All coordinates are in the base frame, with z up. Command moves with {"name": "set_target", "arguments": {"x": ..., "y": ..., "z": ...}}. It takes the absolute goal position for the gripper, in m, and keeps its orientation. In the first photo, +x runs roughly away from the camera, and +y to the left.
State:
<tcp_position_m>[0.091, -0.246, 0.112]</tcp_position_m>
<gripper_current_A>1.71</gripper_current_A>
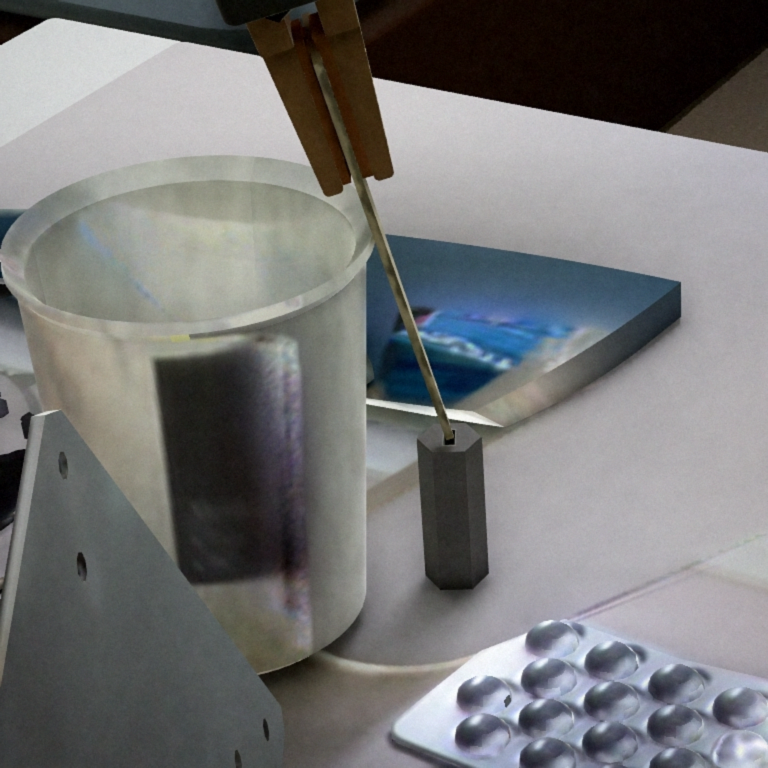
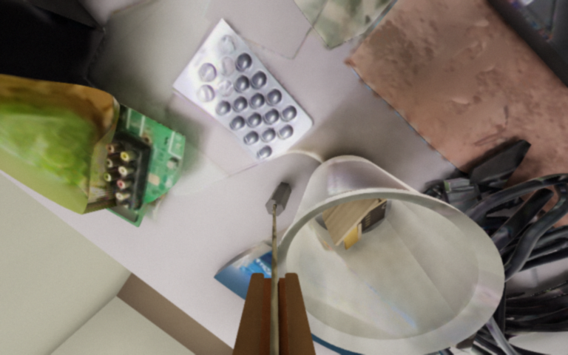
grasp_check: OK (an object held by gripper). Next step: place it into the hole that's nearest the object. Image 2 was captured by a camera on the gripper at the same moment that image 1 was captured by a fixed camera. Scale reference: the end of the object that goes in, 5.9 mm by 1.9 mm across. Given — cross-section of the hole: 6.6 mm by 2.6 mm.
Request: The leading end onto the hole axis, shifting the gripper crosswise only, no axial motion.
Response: {"name": "set_target", "arguments": {"x": 0.094, "y": -0.246, "z": 0.112}}
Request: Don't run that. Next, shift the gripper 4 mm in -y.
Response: {"name": "set_target", "arguments": {"x": 0.091, "y": -0.250, "z": 0.112}}
